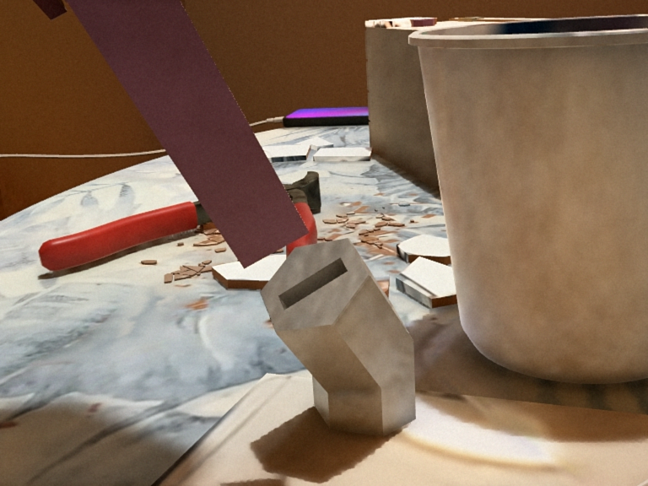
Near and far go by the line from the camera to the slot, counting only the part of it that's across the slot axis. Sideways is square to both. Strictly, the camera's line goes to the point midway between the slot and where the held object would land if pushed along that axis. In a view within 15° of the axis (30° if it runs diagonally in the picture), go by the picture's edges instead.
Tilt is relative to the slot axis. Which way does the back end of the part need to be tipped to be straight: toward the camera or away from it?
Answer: The back end needs to be tipped toward the camera.

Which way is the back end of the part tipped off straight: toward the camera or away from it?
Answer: The back end is tipped away from the camera.

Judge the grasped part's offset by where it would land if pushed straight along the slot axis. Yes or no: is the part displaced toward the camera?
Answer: Yes

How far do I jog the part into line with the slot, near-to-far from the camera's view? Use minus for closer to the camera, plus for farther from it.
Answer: +1.0 mm

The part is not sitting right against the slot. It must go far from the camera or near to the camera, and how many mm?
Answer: Far from the camera, by 1.0 mm.

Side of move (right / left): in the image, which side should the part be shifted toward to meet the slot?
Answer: Right

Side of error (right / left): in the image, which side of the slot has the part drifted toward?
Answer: Left

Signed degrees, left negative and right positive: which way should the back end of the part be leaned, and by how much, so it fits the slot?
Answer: -5°

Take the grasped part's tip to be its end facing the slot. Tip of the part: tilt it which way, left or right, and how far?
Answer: 5° to the right
